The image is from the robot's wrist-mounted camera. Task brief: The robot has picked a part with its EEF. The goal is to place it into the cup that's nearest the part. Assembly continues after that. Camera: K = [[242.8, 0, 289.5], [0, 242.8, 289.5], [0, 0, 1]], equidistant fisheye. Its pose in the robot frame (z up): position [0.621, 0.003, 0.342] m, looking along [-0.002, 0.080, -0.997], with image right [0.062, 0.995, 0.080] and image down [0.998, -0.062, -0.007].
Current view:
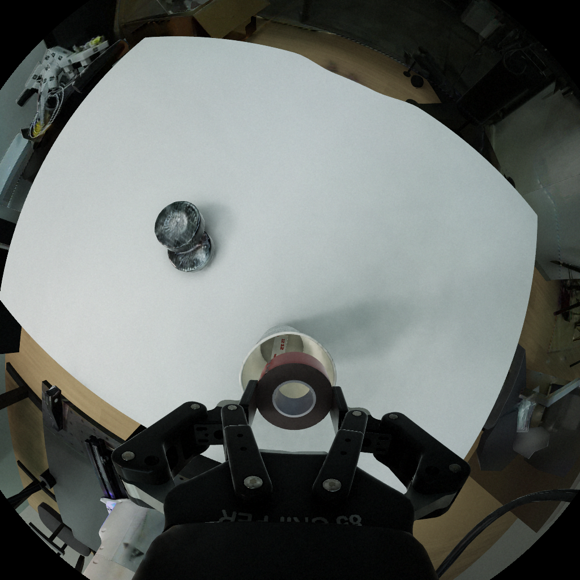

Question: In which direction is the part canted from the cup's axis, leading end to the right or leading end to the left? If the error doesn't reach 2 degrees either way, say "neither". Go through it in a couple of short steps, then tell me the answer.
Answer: Leading end at [294, 383]
20 mm back along its center line: [293, 395]
If it were straight, that would be at [296, 394]
The difference has a component of 3.3 px to the left
At about 1.46 px/mm, that's 3.3 / 1.46 = 2.3 mm
Its tail end leans asin(2.3 / 20) = 7° that way, so its leading end points to the right
So: Right
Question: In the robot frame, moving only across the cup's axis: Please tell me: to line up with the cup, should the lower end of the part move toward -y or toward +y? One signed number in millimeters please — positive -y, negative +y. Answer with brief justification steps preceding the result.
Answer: Move to the right ≈ -3.5 mm, along [-0.15, 0.99, 0.00]
Move away from the viewer ≈ 7.8 mm, along [0.99, 0.15, 0.00]
y: -3.5 × 0.99 + 7.8 × 0.15 = -2.3 mm
So: 2.3
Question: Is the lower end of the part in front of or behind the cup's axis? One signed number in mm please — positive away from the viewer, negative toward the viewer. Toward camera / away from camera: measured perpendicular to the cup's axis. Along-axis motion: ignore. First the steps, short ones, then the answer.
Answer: Leading end at [294, 383], cup at [288, 379]
Gap along the axis ≈ 31.9 mm
Pushed straight in, it lands at [290, 370]
Its miss has a component of 8.1 px toward the viewer
Scale that way ≈ 1.03 px/mm
Offset = 8.1 / 1.03 = 7.9 mm
So: -7.9
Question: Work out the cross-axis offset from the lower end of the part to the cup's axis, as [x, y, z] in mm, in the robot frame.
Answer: [8.2, -2.3, 0.0]
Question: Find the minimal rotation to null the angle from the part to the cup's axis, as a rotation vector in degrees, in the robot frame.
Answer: [-6, -3, 0]
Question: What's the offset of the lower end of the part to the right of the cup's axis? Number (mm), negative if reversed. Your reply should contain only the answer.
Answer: 3.5
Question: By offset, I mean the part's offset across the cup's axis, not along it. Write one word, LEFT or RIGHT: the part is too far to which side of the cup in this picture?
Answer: RIGHT
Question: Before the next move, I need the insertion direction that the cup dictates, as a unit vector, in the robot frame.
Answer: [0.00, 0.00, -1.00]
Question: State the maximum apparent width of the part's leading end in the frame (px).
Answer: 69 px
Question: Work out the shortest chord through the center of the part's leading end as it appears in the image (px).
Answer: 61 px
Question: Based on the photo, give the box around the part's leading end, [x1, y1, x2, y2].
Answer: [260, 351, 328, 412]
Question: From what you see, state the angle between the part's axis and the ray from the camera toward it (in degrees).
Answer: 25 degrees
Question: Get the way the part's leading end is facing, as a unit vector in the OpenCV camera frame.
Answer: [0.02, -0.05, 1.00]
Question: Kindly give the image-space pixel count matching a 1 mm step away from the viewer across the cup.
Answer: 1.0
